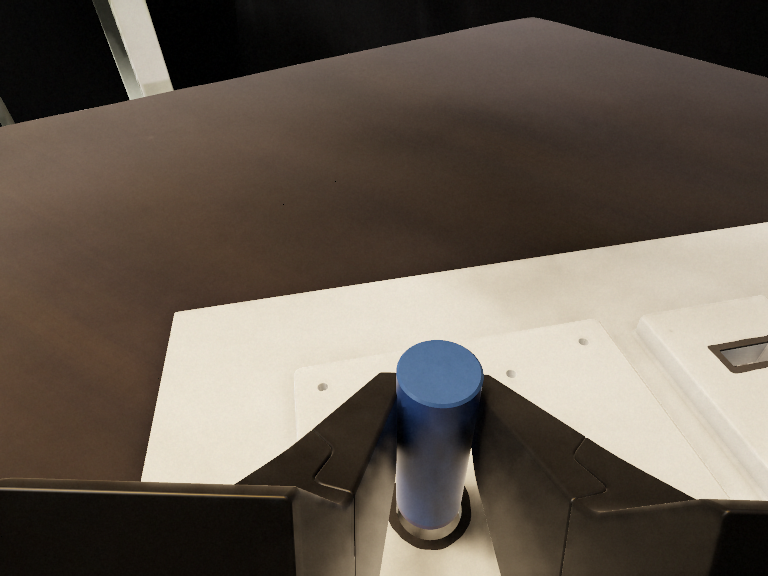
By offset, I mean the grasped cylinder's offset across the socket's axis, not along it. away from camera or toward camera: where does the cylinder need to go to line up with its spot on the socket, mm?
away from camera, 1.6 mm

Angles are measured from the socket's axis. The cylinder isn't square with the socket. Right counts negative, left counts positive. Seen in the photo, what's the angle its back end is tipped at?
-2°
